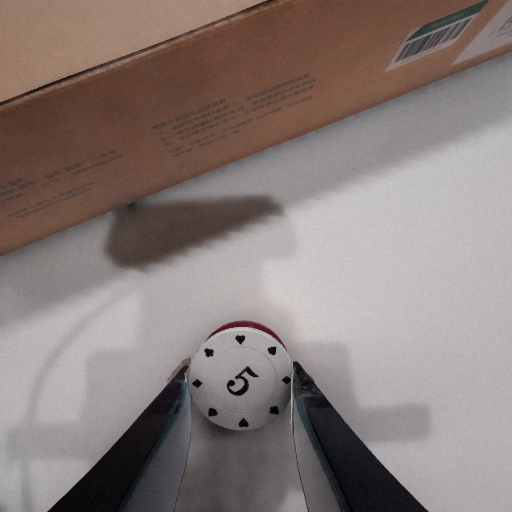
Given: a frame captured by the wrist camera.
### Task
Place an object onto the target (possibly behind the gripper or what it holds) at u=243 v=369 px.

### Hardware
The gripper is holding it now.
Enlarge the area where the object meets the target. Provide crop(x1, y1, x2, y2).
crop(130, 290, 320, 480)
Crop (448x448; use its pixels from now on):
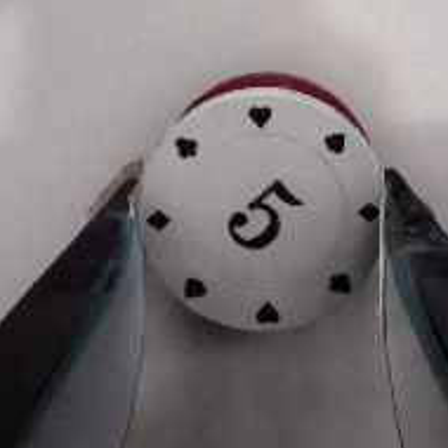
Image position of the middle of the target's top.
(267, 188)
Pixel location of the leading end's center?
(264, 204)
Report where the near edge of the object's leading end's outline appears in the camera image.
(275, 86)
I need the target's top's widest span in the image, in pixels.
231 px
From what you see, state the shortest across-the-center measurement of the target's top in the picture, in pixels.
223 px
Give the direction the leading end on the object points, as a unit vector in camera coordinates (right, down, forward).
[-0.01, -0.09, 1.00]
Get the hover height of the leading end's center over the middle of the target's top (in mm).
8.9 mm
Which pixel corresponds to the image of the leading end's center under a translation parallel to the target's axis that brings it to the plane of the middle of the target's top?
(266, 185)
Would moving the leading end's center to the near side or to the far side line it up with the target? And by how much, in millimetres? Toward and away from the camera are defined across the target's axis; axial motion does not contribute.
Far side, 0.4 mm
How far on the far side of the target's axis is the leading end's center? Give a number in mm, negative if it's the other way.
-0.4
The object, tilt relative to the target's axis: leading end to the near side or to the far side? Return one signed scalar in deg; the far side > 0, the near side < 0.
-9
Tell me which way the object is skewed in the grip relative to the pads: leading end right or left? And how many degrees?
Can't tell exactly from this view: probably between 16° left and 14° right. I'd look again from closer, or from another side.
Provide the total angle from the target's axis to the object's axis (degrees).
9°
